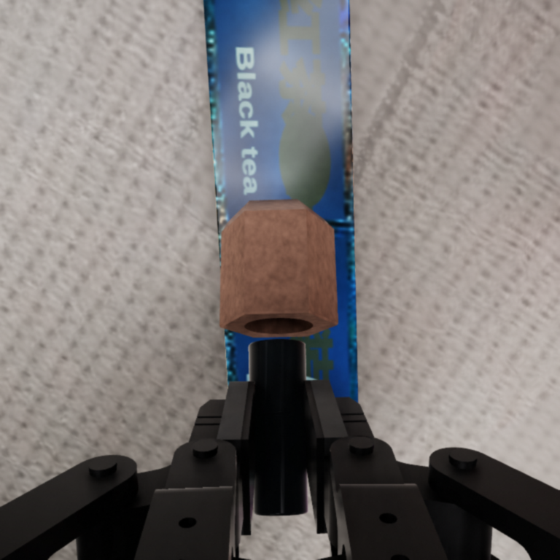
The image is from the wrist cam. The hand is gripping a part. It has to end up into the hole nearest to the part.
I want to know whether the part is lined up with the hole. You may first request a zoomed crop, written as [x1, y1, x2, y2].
[130, 240, 450, 560]
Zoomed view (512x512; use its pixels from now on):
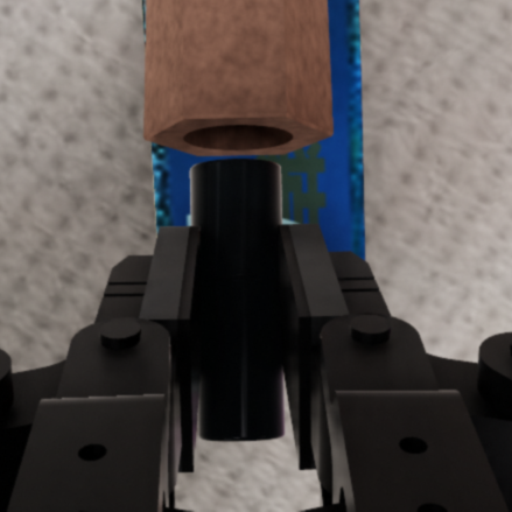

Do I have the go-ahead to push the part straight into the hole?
No. Shift the part 2.5 mm further from the camera. Then guide it straight in.
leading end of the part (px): (235, 167)
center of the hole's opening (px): (238, 138)
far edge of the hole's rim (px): (238, 150)
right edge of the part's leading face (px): (281, 166)
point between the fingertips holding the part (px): (240, 297)
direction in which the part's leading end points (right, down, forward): [-0.02, -0.95, 0.30]
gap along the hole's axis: 5.8 mm
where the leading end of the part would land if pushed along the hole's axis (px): (235, 135)
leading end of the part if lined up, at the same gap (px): (238, 169)
